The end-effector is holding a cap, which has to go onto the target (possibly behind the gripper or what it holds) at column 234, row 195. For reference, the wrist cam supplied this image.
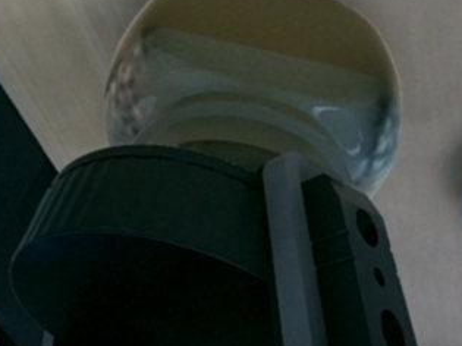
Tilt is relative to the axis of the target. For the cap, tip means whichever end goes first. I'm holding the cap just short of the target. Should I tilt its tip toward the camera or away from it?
Away from the camera.
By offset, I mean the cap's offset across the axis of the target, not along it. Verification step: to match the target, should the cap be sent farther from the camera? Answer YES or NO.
YES
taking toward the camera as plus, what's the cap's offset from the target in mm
+6 mm
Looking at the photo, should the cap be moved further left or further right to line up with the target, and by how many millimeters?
Further right, 11 mm
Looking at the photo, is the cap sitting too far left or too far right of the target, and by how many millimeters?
Too far left, 11 mm
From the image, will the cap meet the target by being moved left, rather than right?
No
